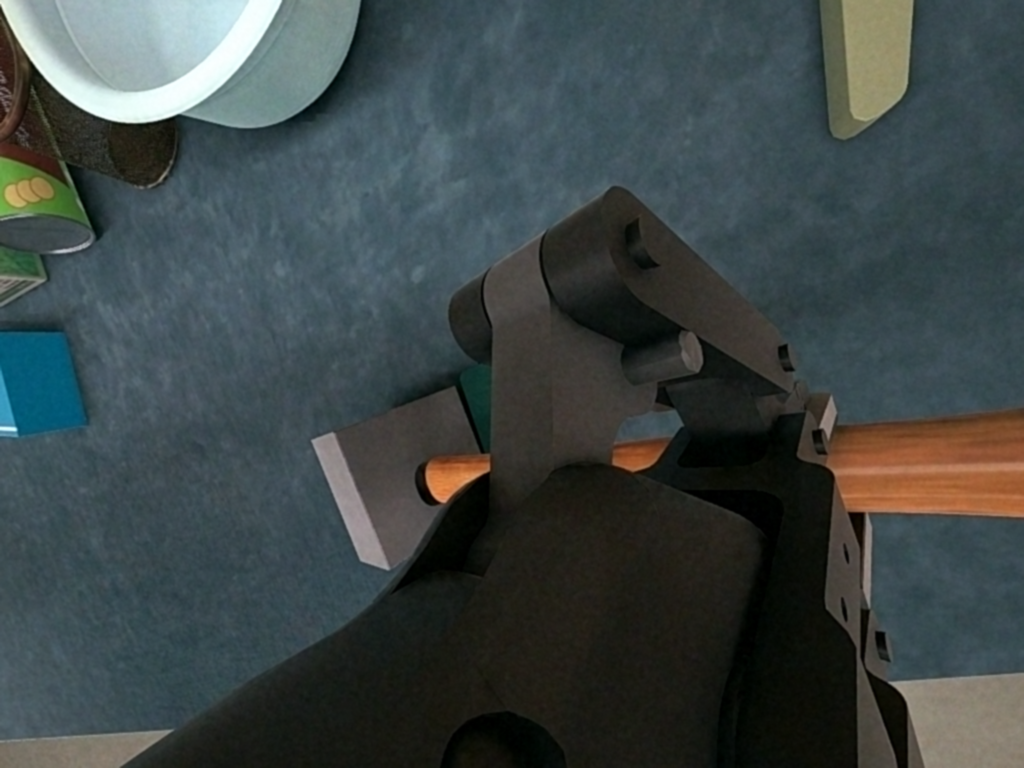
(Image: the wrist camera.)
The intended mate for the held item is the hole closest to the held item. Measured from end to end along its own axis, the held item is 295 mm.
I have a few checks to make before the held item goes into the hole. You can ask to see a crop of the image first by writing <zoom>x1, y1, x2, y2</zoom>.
<zoom>380, 420, 480, 520</zoom>
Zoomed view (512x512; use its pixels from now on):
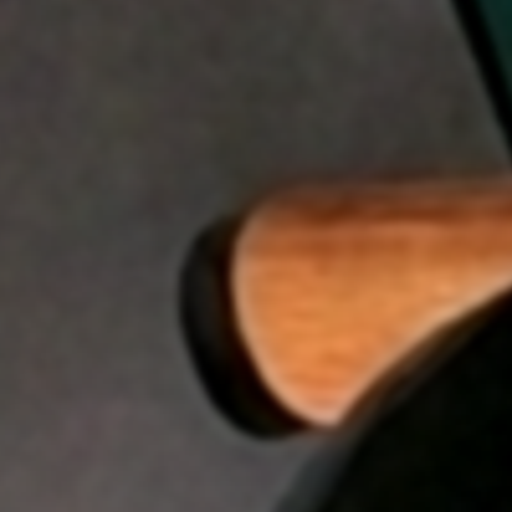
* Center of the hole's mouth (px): (260, 324)
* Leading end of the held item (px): (307, 304)
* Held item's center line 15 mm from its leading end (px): (376, 301)
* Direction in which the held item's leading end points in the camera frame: [-0.67, 0.20, 0.71]
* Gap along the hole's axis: 15.5 mm
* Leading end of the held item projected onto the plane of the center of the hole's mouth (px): (243, 307)
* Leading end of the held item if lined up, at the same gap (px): (324, 321)
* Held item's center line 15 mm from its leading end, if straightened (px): (374, 300)
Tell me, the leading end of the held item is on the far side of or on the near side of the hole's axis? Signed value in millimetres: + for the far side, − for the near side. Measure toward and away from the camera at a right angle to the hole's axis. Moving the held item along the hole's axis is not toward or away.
-2.5
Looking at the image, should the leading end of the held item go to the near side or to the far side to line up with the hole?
Far side
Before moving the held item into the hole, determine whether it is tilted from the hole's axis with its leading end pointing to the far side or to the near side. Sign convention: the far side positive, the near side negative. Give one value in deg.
-1.1
